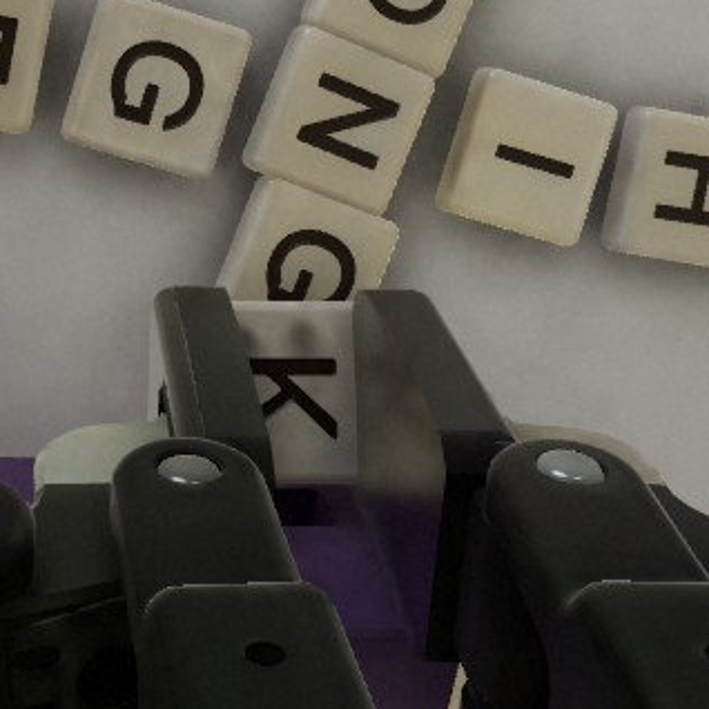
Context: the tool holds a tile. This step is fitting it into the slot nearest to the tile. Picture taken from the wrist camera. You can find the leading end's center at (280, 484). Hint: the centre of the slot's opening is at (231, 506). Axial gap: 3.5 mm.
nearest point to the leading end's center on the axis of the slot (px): (236, 477)
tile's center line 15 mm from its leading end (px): (277, 341)

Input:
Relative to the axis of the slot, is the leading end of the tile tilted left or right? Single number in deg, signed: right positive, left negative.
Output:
11

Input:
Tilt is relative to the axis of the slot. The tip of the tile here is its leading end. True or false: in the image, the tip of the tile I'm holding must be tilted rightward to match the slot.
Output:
False

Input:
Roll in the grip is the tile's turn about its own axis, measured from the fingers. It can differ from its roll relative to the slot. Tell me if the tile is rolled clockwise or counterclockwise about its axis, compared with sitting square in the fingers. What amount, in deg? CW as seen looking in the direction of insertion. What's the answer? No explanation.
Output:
clockwise, 2°
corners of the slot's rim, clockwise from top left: (122, 486), (317, 489), (342, 526), (139, 524)
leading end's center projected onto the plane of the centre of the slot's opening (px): (275, 512)

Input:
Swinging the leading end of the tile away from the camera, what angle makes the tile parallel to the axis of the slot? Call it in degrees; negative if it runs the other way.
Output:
26

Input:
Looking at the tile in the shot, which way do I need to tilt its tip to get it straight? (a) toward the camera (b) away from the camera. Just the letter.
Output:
b

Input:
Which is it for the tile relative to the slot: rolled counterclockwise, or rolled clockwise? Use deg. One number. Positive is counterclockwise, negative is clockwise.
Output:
-13
